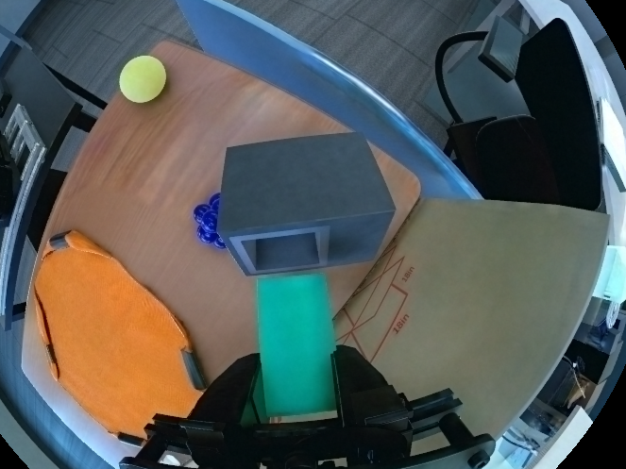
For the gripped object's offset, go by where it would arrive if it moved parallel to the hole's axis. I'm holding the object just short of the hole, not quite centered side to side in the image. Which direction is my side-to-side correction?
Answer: Leftward.
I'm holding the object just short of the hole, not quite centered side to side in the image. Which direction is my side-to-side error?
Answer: Rightward.
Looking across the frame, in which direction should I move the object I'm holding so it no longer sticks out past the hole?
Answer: To the left.
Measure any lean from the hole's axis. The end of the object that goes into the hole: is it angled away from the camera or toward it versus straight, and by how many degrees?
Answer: Away from the camera, 3°
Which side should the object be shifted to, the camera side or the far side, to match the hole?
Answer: The camera side, 5.9 mm.
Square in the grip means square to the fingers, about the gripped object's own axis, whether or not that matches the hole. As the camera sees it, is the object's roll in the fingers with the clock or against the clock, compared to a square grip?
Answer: with the clock
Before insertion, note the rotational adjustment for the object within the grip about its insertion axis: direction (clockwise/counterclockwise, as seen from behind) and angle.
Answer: Counterclockwise, 8°
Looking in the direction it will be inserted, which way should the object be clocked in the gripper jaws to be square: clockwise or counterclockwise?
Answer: Counterclockwise
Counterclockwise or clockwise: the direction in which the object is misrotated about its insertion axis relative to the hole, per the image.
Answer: clockwise
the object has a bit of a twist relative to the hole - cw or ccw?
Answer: cw
